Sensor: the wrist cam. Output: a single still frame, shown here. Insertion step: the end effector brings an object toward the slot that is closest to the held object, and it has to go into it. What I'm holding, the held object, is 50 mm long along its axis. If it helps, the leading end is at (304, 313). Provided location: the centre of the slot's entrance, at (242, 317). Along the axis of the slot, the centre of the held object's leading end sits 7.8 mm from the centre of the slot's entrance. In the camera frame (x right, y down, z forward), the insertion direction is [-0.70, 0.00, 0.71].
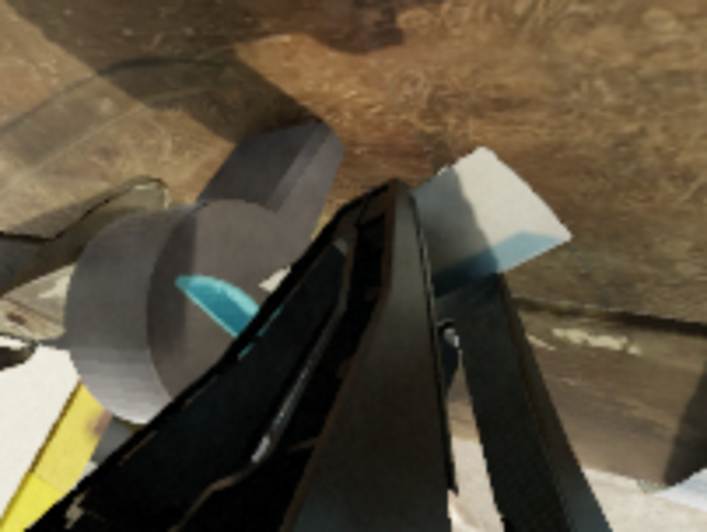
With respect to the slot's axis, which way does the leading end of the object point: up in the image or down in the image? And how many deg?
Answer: 21.4° down
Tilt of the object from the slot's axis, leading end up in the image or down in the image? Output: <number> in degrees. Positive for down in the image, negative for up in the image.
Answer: 21.4
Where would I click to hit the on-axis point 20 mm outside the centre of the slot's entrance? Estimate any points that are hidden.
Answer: (320, 316)
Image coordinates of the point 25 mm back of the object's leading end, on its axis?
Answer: (402, 259)
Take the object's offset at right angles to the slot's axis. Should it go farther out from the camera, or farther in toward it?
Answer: Farther in toward the camera, 8.7 mm.
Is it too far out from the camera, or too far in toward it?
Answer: Too far out from the camera, 8.7 mm.
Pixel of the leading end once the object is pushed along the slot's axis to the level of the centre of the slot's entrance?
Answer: (275, 314)
